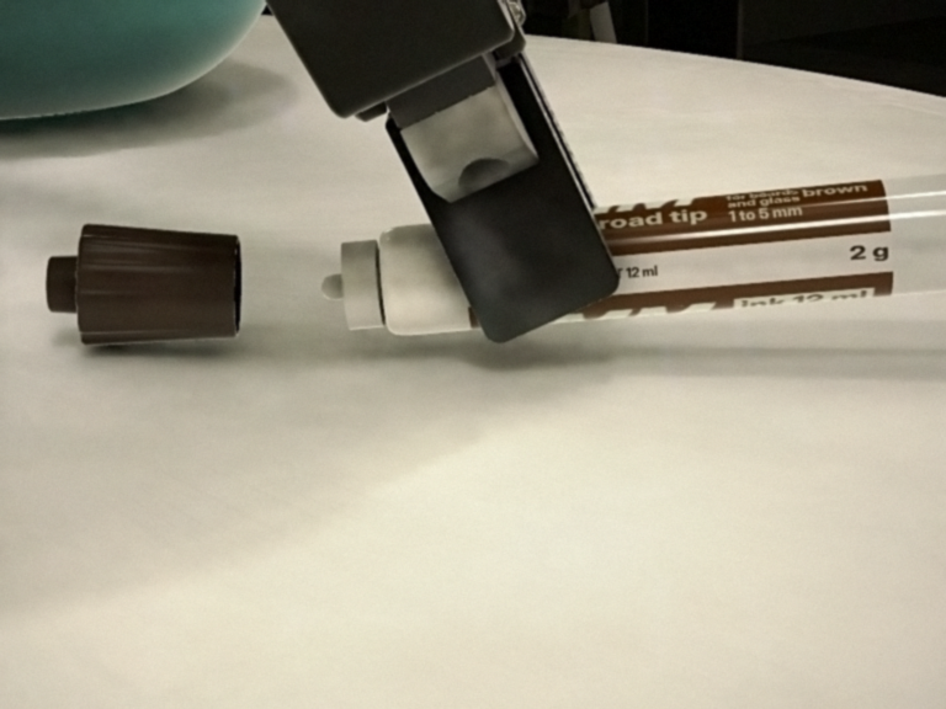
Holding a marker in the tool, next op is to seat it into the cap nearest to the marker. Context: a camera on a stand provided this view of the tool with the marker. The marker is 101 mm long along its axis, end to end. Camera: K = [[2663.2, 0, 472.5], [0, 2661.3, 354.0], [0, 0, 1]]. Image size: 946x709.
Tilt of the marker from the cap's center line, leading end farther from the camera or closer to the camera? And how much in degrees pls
farther, 3°

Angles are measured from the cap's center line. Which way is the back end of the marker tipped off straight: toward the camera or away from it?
The back end is tipped toward the camera.

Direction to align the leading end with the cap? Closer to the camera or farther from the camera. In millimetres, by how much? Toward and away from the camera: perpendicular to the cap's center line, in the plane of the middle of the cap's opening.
Unclear from this view: probably between 6.0 mm closer and 6.0 mm farther. A closer look or another angle would help.

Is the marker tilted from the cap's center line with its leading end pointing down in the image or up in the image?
down

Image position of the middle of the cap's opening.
[237, 286]

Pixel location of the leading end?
[320, 288]

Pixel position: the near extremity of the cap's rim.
[234, 286]

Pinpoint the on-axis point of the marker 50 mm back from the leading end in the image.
[646, 259]

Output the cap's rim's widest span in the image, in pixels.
94 px

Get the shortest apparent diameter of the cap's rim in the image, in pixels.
7 px

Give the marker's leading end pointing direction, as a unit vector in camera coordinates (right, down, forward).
[-1.00, 0.09, 0.04]

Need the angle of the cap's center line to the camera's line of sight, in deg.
86°

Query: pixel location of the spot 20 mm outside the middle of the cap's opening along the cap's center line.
[368, 288]

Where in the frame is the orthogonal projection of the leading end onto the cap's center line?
[320, 288]

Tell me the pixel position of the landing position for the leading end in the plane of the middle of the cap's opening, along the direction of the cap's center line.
[237, 287]
